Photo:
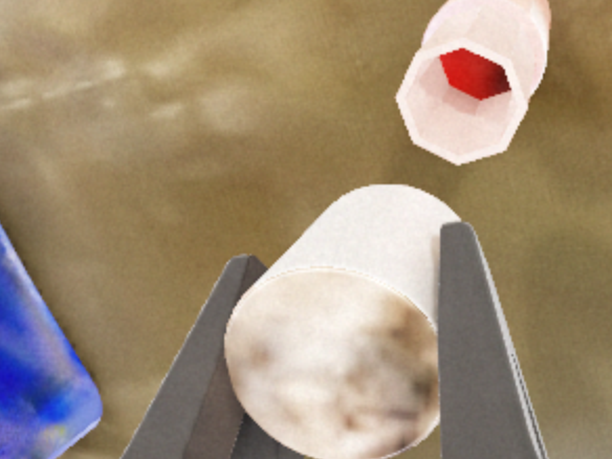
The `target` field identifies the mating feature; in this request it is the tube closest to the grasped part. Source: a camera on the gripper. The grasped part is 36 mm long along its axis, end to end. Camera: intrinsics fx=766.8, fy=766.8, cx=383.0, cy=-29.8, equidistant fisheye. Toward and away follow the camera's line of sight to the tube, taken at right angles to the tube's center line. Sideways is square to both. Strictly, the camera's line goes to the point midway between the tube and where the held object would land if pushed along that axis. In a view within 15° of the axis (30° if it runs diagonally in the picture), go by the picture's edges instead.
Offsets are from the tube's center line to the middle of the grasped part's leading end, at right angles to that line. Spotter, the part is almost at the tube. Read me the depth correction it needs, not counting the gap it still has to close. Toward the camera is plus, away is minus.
+24 mm

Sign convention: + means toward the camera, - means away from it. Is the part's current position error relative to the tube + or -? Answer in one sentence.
The error is -.

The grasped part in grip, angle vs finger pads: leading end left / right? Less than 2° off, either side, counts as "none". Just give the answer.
none

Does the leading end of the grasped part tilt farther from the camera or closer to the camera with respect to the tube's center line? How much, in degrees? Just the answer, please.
farther, 8°

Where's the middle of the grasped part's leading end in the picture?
(392, 263)

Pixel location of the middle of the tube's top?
(461, 102)

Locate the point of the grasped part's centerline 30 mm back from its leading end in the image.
(345, 350)

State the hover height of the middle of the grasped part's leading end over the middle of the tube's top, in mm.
13 mm

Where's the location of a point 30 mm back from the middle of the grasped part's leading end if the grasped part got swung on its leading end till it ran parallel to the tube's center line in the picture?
(336, 378)

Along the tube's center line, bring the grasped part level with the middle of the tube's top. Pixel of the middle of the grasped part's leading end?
(409, 228)
